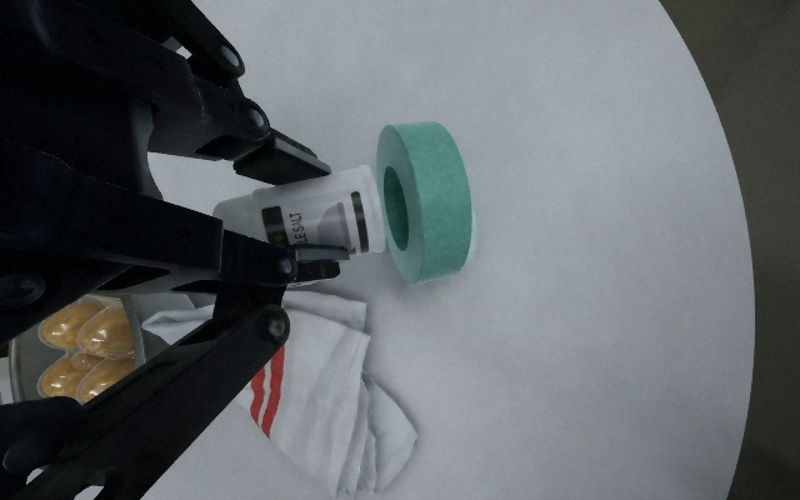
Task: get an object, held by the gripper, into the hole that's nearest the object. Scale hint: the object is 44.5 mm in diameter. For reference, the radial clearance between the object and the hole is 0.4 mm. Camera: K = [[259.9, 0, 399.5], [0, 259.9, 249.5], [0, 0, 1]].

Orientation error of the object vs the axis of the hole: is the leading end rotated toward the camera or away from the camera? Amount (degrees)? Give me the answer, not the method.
toward, 2 deg

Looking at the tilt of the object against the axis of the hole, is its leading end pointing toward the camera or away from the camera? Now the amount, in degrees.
toward, 2 deg

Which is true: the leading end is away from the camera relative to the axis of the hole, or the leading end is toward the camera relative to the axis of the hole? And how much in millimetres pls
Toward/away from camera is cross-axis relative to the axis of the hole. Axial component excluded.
Can't tell exactly from this view: probably between 11.0 mm toward and 1.0 mm away. A closer look or another angle would help.
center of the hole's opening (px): (394, 209)
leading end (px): (376, 209)
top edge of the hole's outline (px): (387, 165)
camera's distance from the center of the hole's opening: 13.9 cm
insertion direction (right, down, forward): [0.95, -0.20, 0.23]
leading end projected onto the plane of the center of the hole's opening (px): (394, 206)
